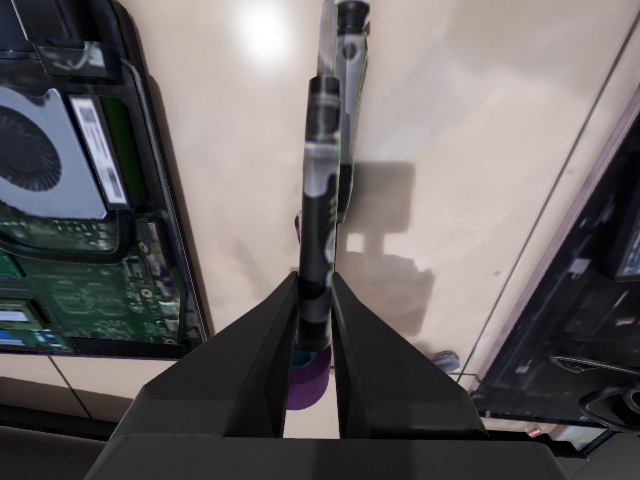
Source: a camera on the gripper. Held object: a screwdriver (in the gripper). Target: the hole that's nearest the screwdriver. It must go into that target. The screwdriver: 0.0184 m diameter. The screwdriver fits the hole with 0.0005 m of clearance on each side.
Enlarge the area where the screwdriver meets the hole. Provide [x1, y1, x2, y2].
[200, 220, 380, 400]
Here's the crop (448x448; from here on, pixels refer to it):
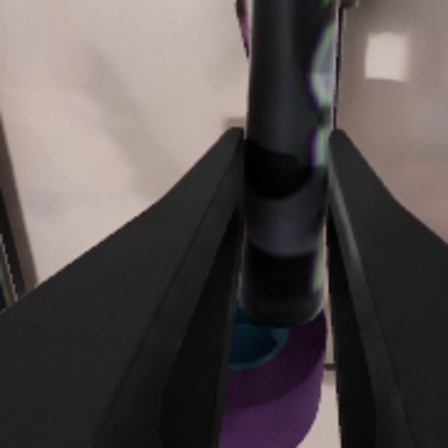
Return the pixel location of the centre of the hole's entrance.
(240, 322)
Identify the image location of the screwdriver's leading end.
(281, 300)
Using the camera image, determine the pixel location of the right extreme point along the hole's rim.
(284, 323)
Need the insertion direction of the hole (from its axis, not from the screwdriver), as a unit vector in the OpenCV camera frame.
[-0.05, 0.90, 0.44]
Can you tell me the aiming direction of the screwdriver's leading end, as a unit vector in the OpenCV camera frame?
[-0.05, 0.95, 0.32]
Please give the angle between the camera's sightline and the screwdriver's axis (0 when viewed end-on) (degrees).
48 degrees
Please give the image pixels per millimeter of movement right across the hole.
4.6
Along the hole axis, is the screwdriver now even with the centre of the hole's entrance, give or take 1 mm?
No
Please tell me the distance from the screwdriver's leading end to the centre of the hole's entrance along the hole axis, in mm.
8 mm
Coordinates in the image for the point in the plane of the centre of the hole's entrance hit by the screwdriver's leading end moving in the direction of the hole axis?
(280, 327)
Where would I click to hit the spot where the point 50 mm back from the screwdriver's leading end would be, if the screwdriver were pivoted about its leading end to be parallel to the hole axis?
(293, 98)
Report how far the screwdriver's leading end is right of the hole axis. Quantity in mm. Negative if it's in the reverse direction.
9
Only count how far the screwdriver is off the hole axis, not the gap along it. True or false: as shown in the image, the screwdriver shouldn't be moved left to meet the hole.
False
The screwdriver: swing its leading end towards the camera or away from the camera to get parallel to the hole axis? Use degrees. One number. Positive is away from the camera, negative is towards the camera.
7
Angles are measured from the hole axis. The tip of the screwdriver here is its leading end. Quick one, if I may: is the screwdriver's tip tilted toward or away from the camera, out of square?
Toward
